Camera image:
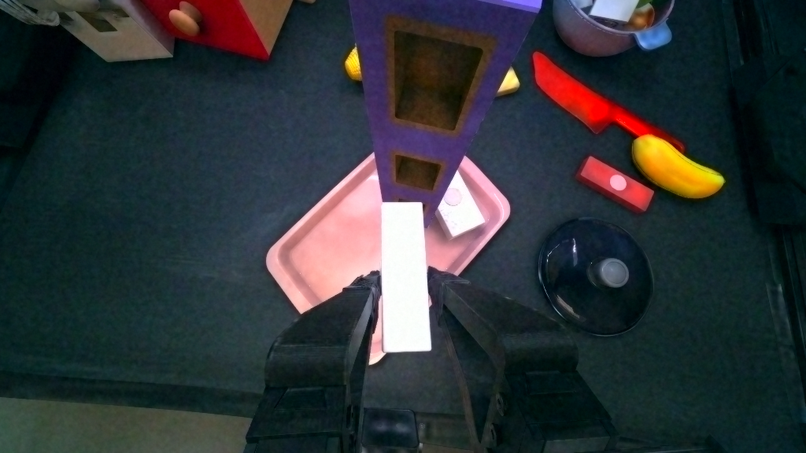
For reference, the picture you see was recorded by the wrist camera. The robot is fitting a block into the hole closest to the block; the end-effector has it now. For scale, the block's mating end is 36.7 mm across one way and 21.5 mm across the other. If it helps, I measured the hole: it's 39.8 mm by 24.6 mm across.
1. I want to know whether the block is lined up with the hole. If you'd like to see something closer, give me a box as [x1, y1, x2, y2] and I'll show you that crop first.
[230, 120, 560, 450]
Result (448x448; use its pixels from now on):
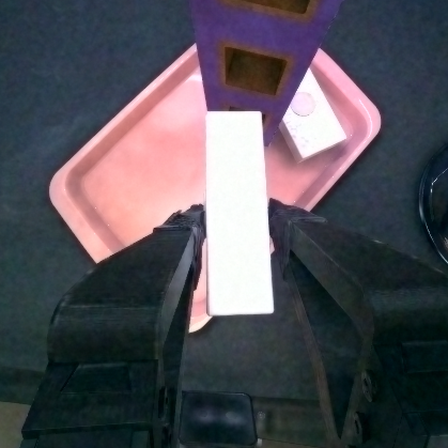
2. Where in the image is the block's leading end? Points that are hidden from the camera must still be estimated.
[231, 129]
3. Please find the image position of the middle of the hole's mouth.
[252, 73]
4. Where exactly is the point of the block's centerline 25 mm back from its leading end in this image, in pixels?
[233, 186]
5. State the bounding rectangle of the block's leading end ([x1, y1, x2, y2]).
[205, 110, 261, 144]
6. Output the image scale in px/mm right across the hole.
2.3
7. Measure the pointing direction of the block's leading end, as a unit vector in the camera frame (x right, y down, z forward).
[-0.03, -0.94, 0.35]
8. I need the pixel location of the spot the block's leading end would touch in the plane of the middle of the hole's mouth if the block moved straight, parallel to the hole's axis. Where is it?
[245, 74]
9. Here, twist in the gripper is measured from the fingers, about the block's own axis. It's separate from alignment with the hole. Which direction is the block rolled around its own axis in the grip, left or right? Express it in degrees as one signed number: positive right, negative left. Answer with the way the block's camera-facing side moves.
-0.8
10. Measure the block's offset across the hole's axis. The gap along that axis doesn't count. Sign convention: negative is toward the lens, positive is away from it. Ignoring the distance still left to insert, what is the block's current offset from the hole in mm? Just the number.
2.3
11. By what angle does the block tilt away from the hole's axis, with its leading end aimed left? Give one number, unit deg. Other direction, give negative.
+14.7
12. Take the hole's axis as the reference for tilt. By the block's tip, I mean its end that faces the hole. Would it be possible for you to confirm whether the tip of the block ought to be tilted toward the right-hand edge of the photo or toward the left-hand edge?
It ought to be tilted toward the right-hand edge.
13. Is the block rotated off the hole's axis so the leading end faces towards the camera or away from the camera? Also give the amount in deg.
9.2° away
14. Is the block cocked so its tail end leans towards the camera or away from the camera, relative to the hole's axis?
Towards
